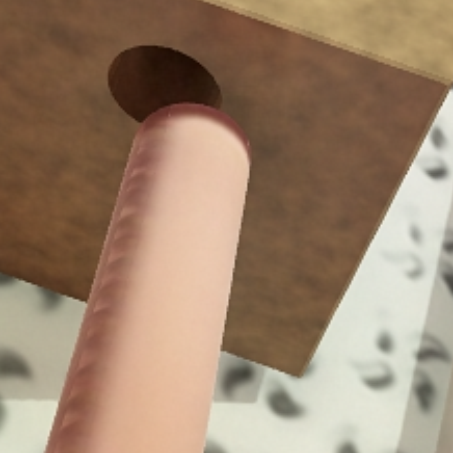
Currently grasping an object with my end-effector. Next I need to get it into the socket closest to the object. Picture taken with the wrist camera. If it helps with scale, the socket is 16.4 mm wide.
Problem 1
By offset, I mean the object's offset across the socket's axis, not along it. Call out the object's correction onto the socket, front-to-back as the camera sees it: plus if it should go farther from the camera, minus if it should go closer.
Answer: +4.5 mm
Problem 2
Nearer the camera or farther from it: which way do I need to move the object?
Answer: Farther from it.
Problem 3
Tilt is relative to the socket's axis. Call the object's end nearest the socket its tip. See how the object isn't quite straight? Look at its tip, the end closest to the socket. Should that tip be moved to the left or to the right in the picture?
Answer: Right
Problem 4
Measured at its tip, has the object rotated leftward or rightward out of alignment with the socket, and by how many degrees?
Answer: Leftward, 4°
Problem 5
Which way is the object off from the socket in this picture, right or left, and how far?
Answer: Right, 6.5 mm
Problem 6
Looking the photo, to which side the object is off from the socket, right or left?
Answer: Right
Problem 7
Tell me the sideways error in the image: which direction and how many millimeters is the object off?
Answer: Right, 6.5 mm
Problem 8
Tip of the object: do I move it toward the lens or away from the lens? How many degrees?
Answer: Toward the lens, 15°
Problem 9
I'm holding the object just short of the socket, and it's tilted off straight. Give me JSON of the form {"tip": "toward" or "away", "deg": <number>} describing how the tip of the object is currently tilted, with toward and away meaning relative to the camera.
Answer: {"tip": "away", "deg": 15}
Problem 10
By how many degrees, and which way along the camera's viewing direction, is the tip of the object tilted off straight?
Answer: 15° away from the camera
